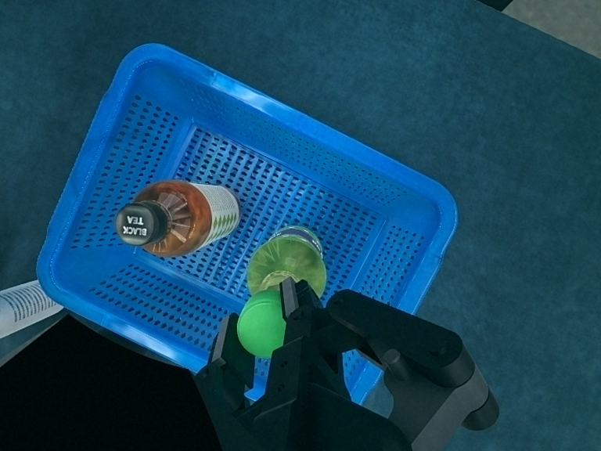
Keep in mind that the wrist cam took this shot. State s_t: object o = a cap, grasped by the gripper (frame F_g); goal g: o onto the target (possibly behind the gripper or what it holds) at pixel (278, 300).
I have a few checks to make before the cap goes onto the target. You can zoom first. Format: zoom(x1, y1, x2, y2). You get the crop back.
zoom(200, 240, 320, 360)
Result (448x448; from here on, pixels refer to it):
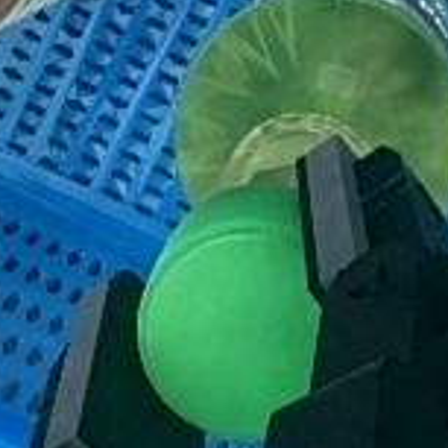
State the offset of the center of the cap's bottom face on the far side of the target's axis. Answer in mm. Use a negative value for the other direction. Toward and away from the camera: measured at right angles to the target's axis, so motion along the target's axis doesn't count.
-2.7
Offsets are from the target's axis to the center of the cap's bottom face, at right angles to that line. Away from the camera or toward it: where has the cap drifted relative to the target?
Toward it
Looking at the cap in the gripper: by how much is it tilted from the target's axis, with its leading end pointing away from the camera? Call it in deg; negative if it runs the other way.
1
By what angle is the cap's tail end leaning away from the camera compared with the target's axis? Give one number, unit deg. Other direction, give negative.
-1
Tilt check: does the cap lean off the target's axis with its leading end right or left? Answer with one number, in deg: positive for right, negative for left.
0
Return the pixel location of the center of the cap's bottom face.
(265, 287)
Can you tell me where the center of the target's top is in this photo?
(292, 223)
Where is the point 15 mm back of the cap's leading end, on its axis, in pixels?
(250, 326)
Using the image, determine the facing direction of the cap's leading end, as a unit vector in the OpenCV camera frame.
[0.04, -0.07, 1.00]
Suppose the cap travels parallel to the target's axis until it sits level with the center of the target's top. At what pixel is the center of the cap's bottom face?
(293, 207)
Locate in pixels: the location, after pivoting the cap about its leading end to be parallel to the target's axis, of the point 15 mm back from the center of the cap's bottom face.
(250, 328)
